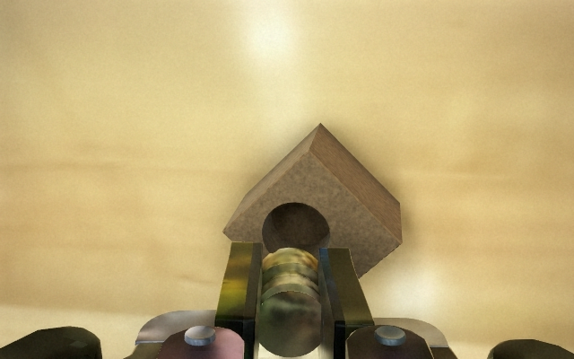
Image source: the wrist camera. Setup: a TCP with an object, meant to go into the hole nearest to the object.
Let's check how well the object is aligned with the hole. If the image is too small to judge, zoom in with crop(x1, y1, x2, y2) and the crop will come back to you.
crop(200, 159, 400, 359)
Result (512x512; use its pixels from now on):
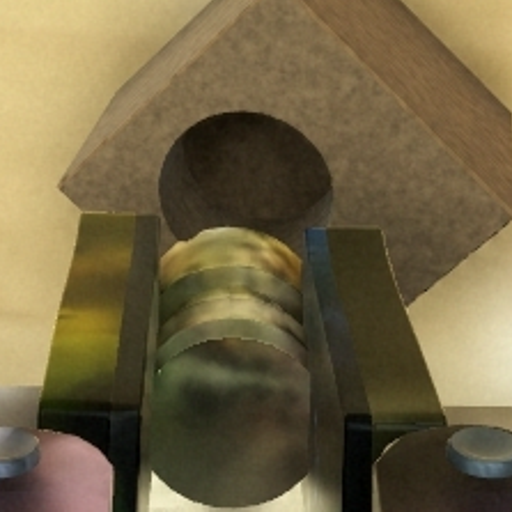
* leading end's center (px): (229, 301)
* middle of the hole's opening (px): (245, 194)
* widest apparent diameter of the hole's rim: 177 px
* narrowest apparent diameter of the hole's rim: 160 px
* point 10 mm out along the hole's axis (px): (230, 238)
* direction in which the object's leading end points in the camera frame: [-0.01, -0.28, 0.96]
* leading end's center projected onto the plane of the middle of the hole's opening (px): (247, 243)
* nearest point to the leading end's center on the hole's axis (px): (226, 249)

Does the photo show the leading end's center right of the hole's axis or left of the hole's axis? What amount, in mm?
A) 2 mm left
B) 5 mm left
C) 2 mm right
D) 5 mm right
C

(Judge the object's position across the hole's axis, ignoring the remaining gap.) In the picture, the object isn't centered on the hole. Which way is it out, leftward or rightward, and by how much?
Rightward, 2 mm

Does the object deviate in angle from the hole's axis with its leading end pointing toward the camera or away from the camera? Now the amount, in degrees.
away, 4 deg

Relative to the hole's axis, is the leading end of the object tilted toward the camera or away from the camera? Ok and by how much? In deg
away, 4 deg

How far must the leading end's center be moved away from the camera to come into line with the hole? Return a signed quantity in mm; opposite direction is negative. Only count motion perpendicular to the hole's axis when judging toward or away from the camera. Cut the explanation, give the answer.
-5
